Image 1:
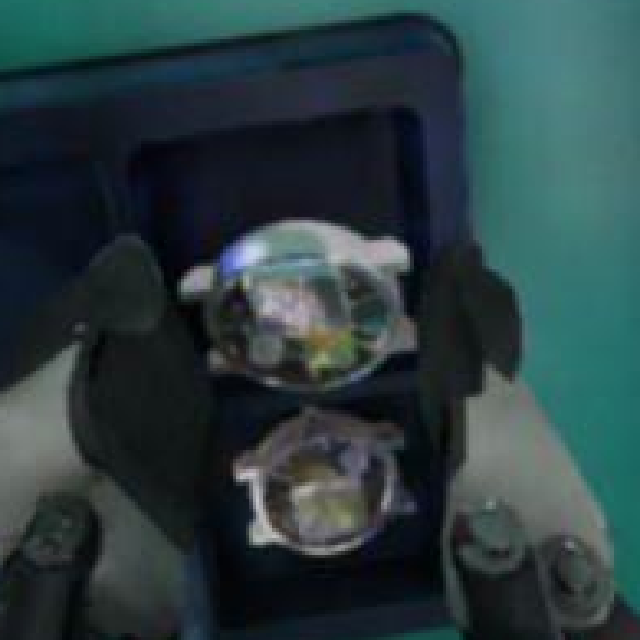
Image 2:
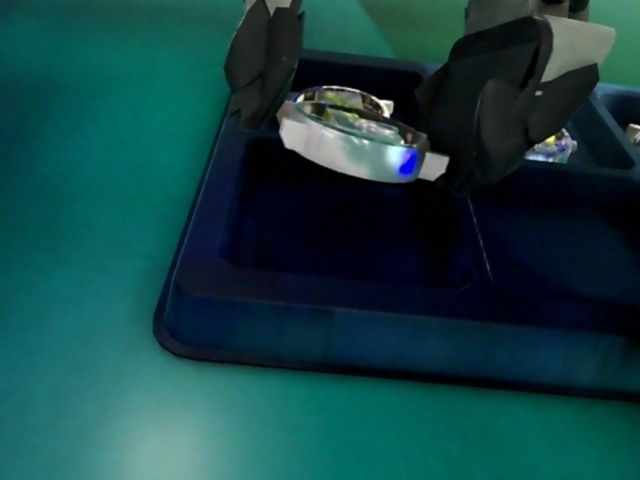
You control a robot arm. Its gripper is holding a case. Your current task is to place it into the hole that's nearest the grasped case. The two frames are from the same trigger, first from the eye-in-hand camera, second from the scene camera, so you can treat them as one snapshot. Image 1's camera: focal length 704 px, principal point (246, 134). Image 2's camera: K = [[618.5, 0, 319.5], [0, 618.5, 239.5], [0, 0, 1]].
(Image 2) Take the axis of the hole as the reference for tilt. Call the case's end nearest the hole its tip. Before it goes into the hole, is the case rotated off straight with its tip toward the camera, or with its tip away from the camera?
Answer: It's rotated with its tip toward the camera.
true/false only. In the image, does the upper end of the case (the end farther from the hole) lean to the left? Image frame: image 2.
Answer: false
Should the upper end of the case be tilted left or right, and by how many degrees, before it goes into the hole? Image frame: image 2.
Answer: Left, 7 degrees
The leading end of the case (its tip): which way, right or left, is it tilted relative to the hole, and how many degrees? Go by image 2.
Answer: Left, 7°
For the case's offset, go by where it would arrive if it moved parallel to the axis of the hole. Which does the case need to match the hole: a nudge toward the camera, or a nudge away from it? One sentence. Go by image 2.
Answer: It needs a nudge away from the camera.
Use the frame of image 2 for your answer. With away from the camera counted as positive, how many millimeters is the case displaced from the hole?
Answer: -1 mm
